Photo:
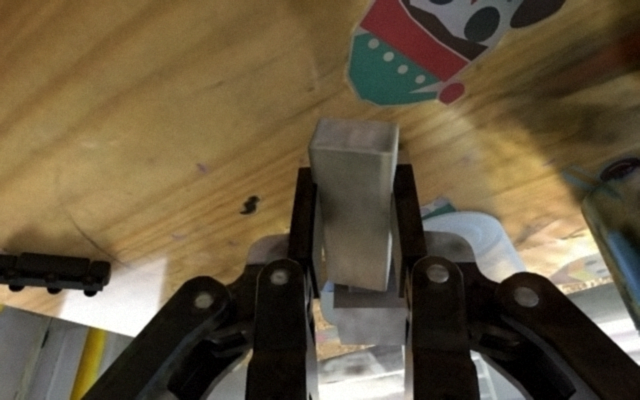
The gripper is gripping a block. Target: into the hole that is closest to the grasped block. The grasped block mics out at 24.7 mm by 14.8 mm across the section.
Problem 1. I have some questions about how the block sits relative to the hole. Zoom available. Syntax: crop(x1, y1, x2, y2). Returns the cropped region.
crop(230, 80, 450, 300)
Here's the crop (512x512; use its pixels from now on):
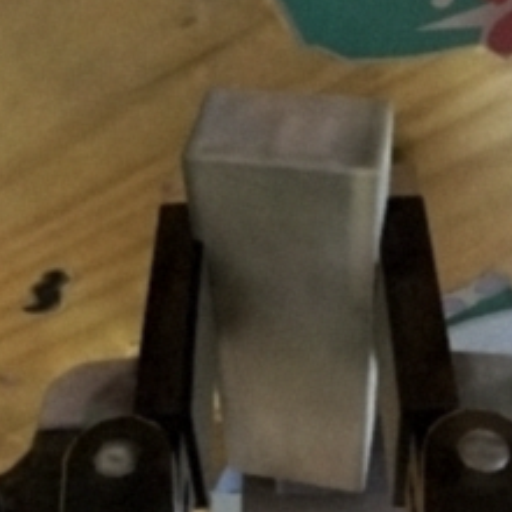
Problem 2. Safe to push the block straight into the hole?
Not yet. Swing the block's tail end 5.7 degrees toward the camera, pivoting on its leading end. Roll it 11.0 degrees counterclockwise, as seen from its tail end. Shift the block 7.8 mm right and 0.8 mm away from the camera. Then slide it straight in.
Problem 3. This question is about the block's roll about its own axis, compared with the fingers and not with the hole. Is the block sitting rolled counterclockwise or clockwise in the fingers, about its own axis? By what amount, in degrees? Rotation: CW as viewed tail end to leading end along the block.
11.4 degrees clockwise
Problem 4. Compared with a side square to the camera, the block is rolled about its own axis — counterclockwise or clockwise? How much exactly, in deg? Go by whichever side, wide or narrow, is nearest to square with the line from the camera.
12.1 degrees clockwise
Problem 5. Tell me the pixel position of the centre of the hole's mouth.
[343, 454]
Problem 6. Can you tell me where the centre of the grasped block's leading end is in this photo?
[302, 448]
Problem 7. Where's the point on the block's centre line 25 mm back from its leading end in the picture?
[298, 367]
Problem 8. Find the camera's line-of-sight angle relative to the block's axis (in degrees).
31.6
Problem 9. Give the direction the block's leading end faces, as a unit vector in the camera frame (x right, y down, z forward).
[0.10, 0.67, 0.74]
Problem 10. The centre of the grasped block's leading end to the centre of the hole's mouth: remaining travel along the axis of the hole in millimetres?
4.1 mm
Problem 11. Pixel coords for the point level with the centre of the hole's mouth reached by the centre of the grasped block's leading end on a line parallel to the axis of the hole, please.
[302, 457]
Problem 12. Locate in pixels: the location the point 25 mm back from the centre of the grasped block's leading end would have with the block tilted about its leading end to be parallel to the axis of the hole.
[298, 380]
